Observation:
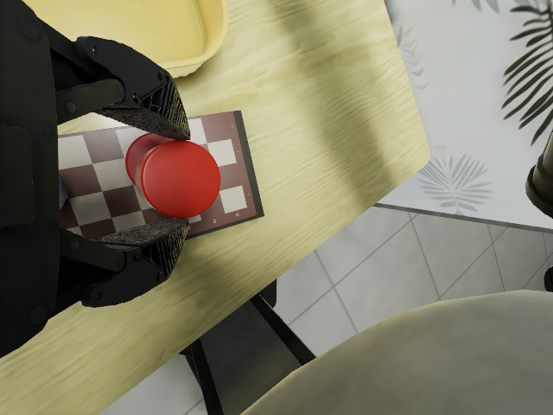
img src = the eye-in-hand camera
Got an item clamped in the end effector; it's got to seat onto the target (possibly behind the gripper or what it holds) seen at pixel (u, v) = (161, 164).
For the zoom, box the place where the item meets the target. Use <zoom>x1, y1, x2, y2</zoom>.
<zoom>70, 110, 250, 290</zoom>
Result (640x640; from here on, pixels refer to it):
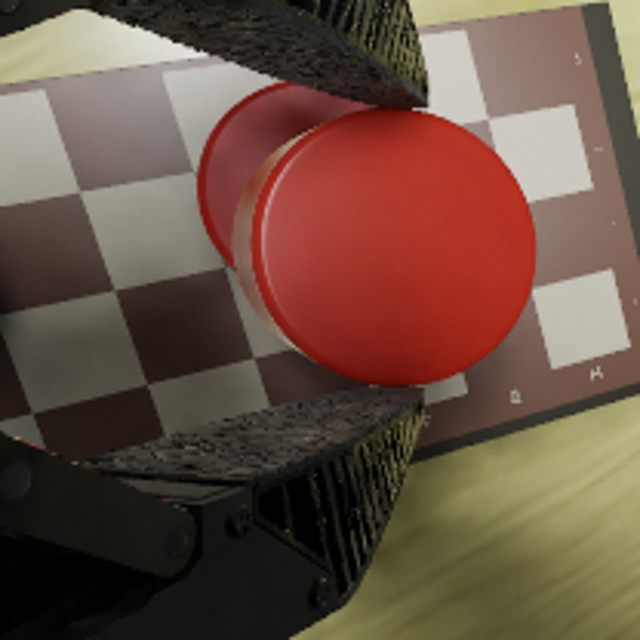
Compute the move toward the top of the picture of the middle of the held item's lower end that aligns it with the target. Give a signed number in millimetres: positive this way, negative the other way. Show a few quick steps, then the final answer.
Leading end at (365, 247), target at (325, 194)
Gap along the axis ≈ 18.4 mm
Pushed straight on, it lands at (359, 245)
Its miss has a component of 50.9 px toward the bottom of the picture
Scale that way ≈ 4.21 px/mm
Offset = 50.9 / 4.21 = 12.1 mm
Answer: +12.1
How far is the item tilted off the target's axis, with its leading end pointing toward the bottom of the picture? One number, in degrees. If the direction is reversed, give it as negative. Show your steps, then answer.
Leading end at (365, 247)
30 mm back along its center line: (398, 249)
If it were straight, that would be at (377, 250)
The difference has a component of 1.1 px toward the top of the picture
At about 5.06 px/mm, that's 1.1 / 5.06 = 0.2 mm
Its rear end leans asin(0.2 / 30) = 0° that way
Answer: 0
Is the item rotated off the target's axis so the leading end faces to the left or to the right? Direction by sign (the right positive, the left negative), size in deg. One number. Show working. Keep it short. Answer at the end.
Leading end at (365, 247)
30 mm back along its center line: (398, 249)
If it were straight, that would be at (377, 250)
The difference has a component of 21.2 px to the right
At about 5.31 px/mm, that's 21.2 / 5.31 = 4.0 mm
Its rear end leans asin(4.0 / 30) = 8° that way, so its leading end points to the left
Answer: -8
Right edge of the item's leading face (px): (482, 245)
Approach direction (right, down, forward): [-0.42, -0.12, 0.90]
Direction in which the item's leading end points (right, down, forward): [-0.54, -0.10, 0.84]
